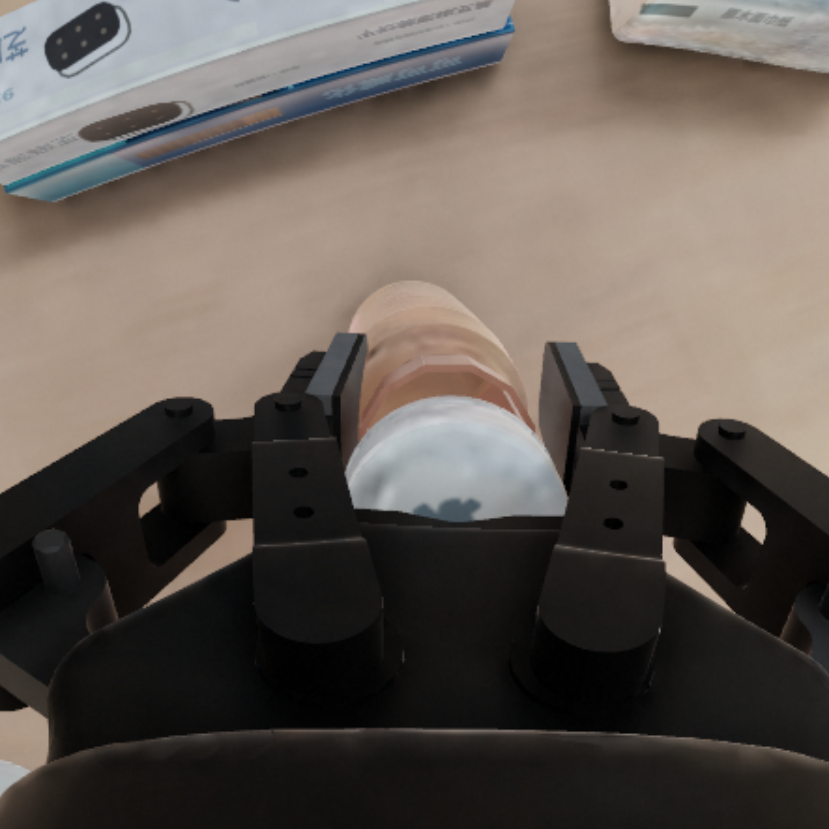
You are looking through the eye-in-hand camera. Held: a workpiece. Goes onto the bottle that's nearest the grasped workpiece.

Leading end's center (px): [450, 500]
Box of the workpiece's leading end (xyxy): [342, 395, 557, 595]
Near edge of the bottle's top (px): [428, 363]
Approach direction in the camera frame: [-0.06, 0.02, 1.00]
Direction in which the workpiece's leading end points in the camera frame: [-0.01, 0.05, 1.00]
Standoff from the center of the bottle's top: 4.8 mm
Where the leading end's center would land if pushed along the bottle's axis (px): [448, 491]
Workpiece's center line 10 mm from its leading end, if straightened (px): [454, 518]
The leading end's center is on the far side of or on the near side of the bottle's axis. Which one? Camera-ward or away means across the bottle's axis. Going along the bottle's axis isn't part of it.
Far side
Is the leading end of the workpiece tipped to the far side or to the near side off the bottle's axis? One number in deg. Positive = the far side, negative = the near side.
+2
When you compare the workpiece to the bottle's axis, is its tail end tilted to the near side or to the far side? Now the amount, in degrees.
2° to the near side
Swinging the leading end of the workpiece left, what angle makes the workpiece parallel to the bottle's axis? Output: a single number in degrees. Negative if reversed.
+2
